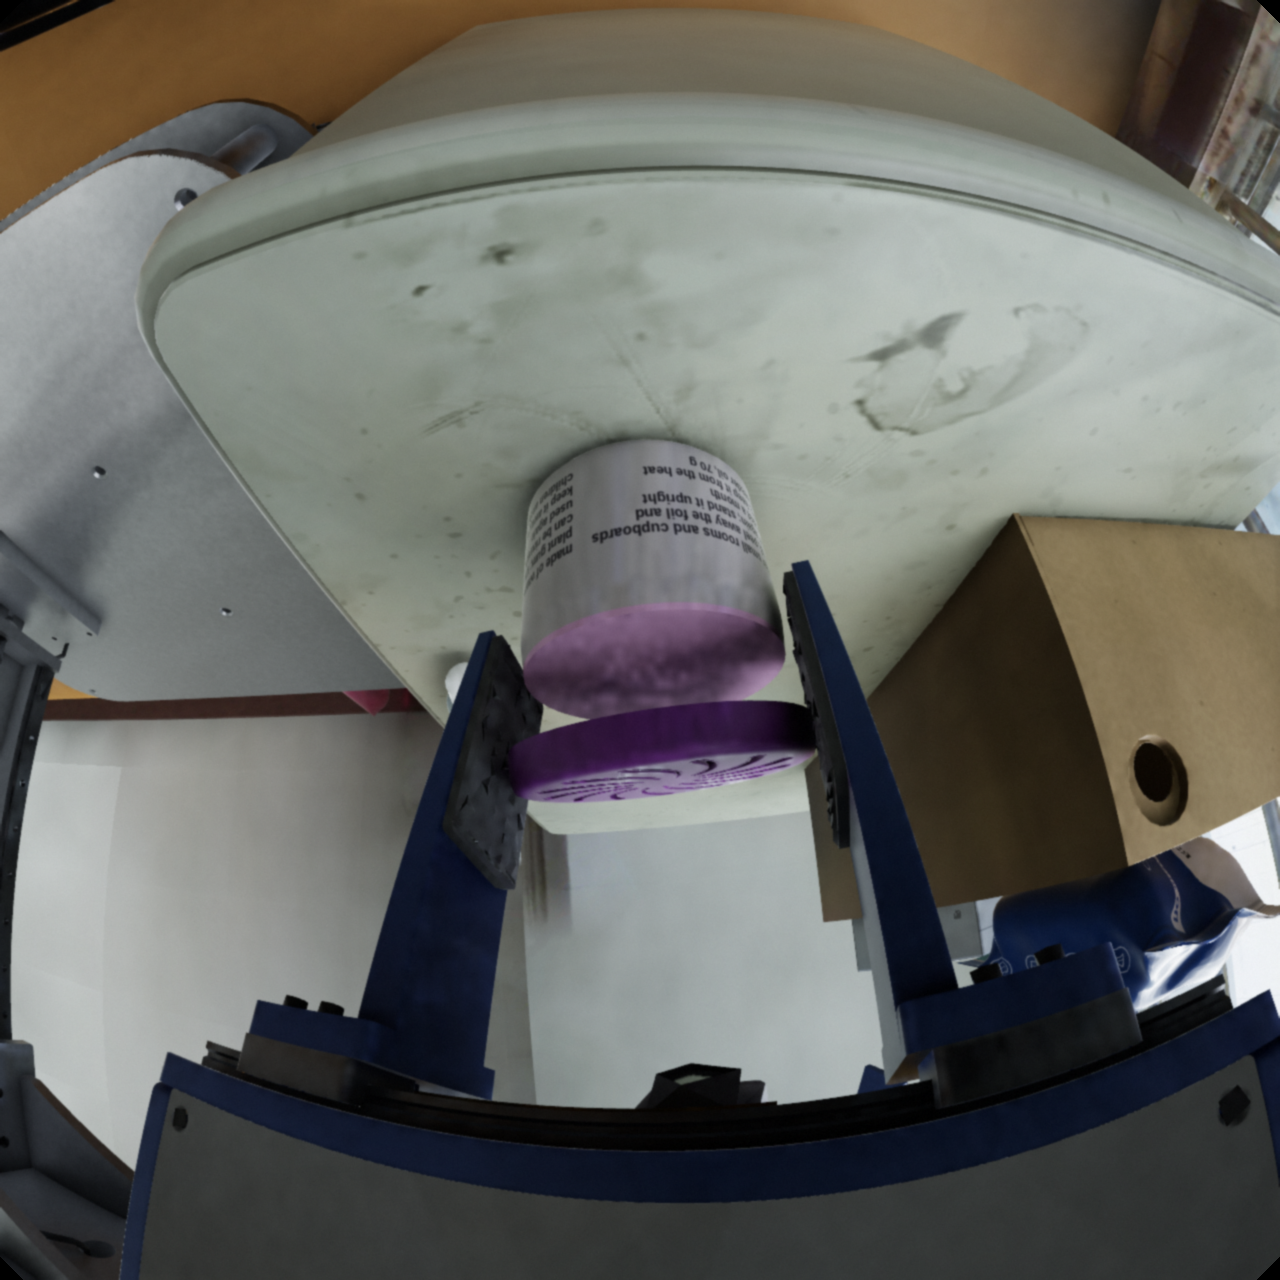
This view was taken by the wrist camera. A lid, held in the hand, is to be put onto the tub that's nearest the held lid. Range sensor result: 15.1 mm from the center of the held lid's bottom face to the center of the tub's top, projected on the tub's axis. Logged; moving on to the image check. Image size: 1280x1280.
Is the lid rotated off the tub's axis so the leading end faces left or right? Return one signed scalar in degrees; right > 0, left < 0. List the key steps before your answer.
Leading end at (660, 742)
10 mm back along its center line: (667, 790)
If it were straight, that would be at (665, 789)
The difference has a component of 1.9 px right
At about 4.98 px/mm, that's 1.9 / 4.98 = 0.4 mm
Its rear end leans asin(0.4 / 10) = 2° that way, so its leading end points left
Answer: -2

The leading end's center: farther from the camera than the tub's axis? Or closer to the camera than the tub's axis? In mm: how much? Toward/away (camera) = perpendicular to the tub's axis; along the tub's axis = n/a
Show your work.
Leading end at (660, 742), tub at (655, 676)
Gap along the axis ≈ 15.1 mm
Pushed straight on, it lands at (654, 675)
Its miss has a component of 1.0 px closer to the camera
Scale that way ≈ 1.89 px/mm
Offset = 1.0 / 1.89 = 0.5 mm
Answer: Closer, 0.5 mm

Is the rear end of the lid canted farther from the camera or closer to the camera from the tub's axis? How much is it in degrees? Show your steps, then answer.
If it were straight, the lid would be seen about 72° from end-on
It's seen about 80° from end-on
Its rear end leans 80 - 72 = 8° farther from the camera, so its leading end points closer to the camera
Answer: Farther, 8 deg
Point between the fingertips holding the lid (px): (651, 645)
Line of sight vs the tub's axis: 66 deg
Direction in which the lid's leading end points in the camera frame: [-0.13, -0.93, 0.34]
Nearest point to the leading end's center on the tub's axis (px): (662, 743)
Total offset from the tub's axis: 0.6 mm
